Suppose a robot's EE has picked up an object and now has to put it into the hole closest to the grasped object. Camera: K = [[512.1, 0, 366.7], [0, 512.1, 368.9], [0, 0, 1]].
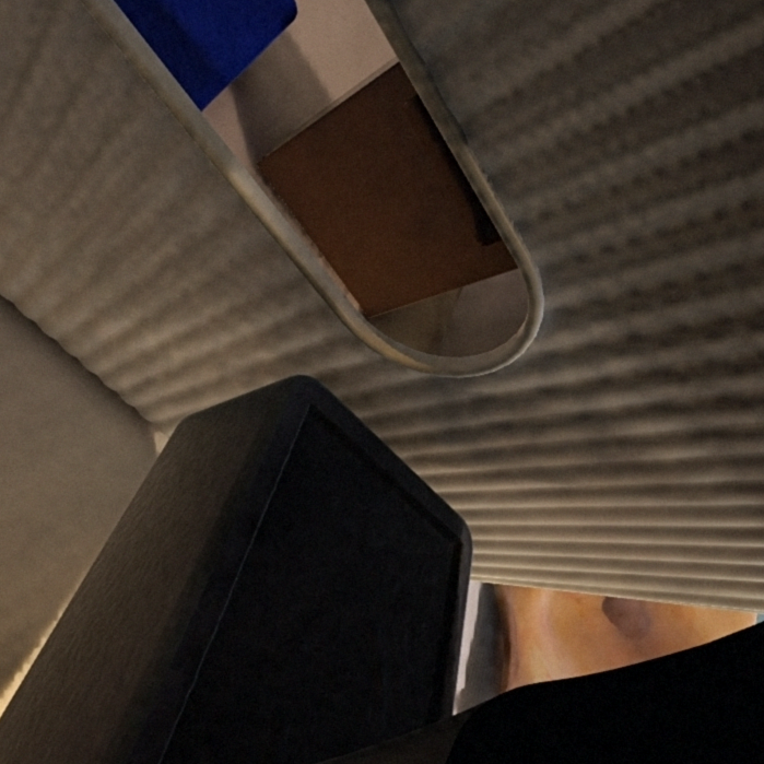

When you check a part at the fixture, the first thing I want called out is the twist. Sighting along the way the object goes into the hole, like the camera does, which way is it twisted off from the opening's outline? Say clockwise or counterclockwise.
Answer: counterclockwise
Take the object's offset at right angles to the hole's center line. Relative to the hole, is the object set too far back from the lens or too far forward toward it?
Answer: Too far back from the lens, 6.6 mm.
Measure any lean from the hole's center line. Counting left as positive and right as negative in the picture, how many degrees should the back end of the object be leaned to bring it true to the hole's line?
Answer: 7°
